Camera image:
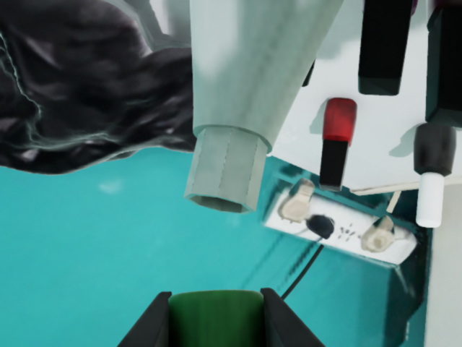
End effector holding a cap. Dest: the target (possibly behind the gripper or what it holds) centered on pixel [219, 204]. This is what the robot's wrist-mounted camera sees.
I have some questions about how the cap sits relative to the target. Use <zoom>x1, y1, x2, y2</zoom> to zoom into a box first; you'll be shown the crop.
<zoom>100, 127, 320, 347</zoom>
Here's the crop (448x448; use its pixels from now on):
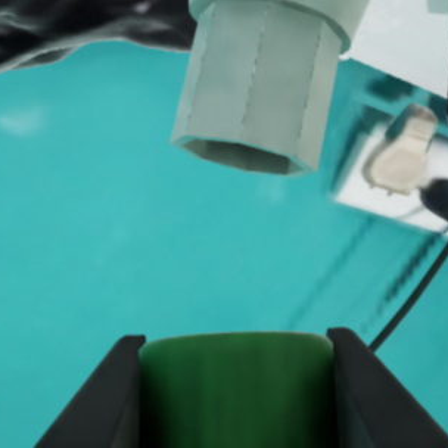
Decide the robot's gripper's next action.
Tilt the cap's tail end 13.6° to the left and 4.6° further from the camera, pivoting on its leading end. Shift the cap 3.6 mm to the left and 2.9 mm nearer to the camera. Then slide it straight on.
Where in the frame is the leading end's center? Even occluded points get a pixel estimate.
(235, 339)
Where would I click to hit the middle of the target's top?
(242, 157)
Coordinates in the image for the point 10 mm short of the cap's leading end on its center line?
(238, 430)
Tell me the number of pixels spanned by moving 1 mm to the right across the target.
8.3
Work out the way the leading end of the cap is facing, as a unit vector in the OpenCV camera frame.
[-0.04, -0.94, 0.34]
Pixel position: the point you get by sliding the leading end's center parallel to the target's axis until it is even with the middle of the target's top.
(270, 168)
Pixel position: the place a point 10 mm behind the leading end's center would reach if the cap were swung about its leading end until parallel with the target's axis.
(217, 428)
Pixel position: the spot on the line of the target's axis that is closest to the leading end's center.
(205, 332)
